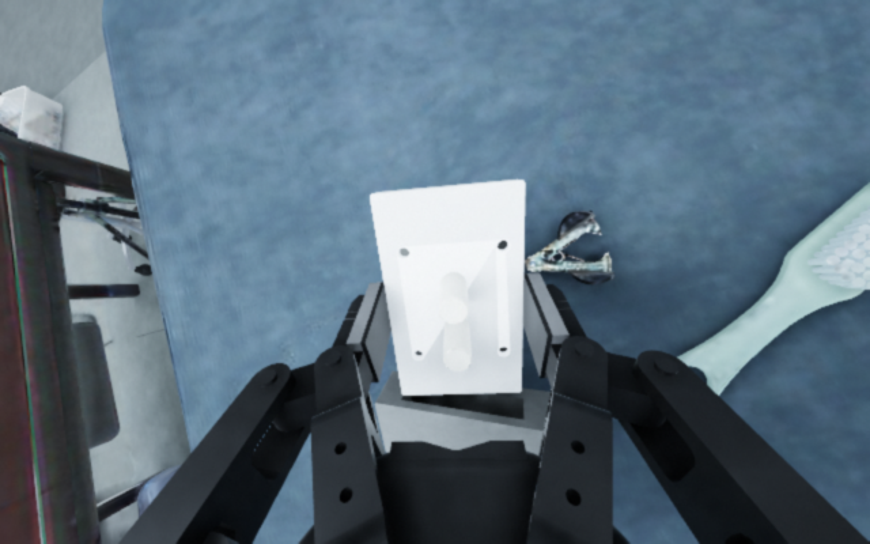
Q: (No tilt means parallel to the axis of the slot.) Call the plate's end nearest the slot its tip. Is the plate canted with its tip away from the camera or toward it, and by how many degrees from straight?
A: Tip toward the camera, 4°

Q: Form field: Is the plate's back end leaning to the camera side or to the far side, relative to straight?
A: The back end leans 4° to the far side.

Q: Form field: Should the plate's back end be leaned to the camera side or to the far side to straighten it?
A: The back end should be leaned 4° to the camera side.

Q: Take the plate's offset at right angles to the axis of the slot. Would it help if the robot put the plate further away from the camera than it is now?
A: No

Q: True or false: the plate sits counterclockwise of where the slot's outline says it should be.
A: True.

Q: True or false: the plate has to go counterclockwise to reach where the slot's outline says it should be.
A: False.
